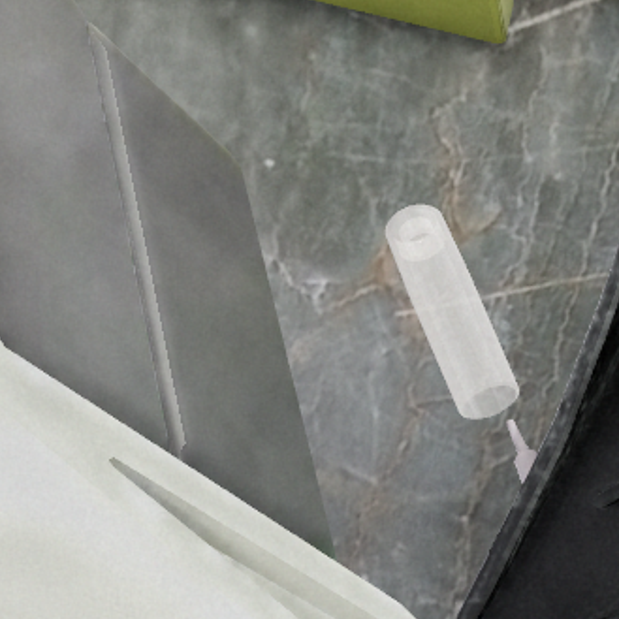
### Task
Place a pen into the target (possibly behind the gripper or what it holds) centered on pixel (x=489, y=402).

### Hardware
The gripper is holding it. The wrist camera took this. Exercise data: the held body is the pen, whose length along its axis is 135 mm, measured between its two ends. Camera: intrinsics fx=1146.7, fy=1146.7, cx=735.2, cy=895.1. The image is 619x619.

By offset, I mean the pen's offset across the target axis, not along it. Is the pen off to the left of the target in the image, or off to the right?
It's off to the right.
